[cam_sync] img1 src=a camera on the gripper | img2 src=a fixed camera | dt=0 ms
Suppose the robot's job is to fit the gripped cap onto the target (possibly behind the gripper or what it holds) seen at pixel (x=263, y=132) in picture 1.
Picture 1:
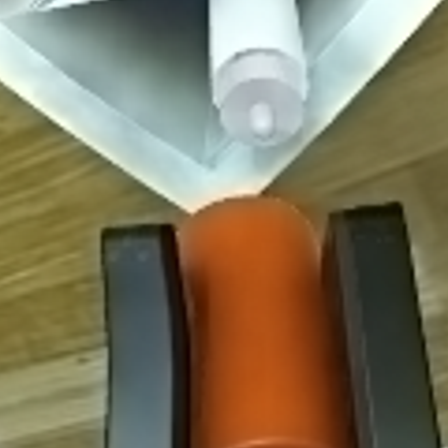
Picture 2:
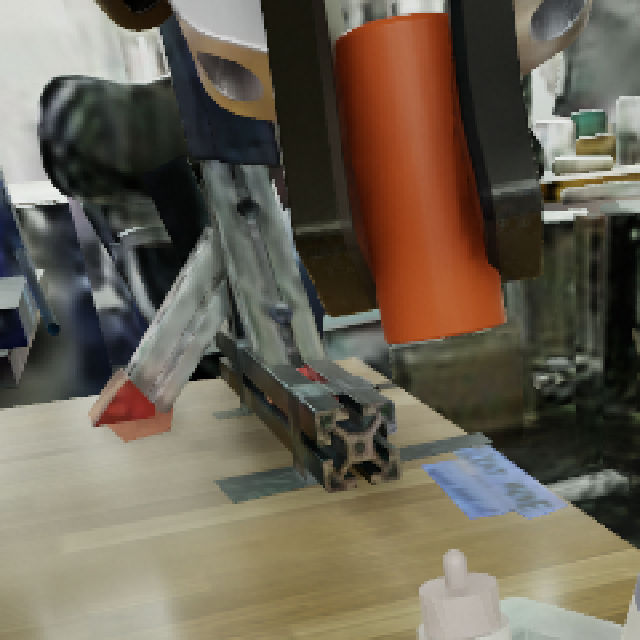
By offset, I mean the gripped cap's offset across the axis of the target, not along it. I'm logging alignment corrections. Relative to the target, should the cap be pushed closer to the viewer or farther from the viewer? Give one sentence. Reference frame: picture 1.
It should be pushed farther from the viewer.

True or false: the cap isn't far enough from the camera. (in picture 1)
True

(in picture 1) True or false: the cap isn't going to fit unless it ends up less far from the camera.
False

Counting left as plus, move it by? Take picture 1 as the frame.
-1.5 mm

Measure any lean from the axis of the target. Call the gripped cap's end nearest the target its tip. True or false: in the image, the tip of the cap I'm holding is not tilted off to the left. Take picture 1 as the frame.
False

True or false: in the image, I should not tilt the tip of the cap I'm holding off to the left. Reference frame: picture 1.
True

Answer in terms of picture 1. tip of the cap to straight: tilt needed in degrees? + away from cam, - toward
+6.5°

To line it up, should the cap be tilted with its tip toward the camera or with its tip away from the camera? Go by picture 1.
Tilt it 6.5° with its tip away from the camera.

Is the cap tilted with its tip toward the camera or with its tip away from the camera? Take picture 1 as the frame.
It's tilted 6.5° with its tip toward the camera.
